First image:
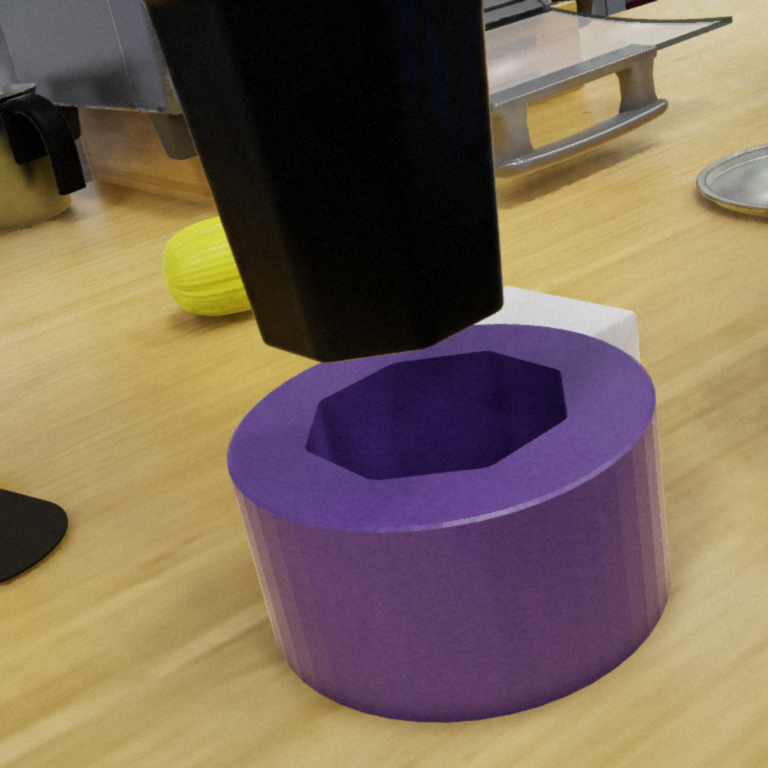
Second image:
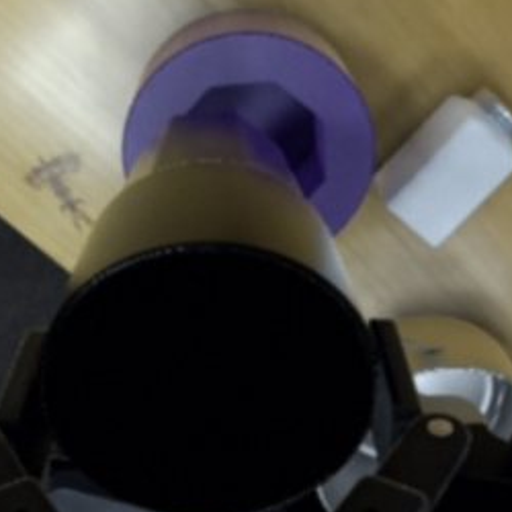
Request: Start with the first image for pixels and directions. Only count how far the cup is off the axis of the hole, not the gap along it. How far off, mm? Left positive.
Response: 6.9 mm

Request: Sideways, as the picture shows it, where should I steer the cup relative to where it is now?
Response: Further right

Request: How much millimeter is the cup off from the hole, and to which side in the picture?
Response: 6.9 mm to the left

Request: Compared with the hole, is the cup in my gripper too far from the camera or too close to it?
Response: It's too close to the camera.

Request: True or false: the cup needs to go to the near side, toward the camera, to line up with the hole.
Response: False

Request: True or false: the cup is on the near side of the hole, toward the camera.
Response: True
